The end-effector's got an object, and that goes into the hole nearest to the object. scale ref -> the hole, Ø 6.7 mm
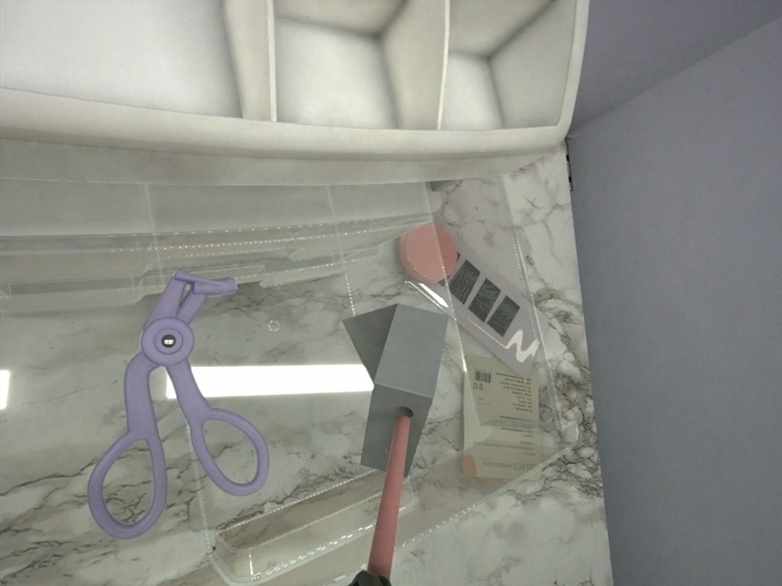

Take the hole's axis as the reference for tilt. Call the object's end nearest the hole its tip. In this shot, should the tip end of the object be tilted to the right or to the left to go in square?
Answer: It should be tilted to the right.

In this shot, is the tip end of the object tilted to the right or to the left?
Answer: It's tilted to the left.

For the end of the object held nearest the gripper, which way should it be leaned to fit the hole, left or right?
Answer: left

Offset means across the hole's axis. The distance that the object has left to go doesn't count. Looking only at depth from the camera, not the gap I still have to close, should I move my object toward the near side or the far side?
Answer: Toward the near side.

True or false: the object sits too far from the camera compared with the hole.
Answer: True

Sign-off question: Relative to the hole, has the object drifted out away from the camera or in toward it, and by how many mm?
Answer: Out away from the camera, 2 mm
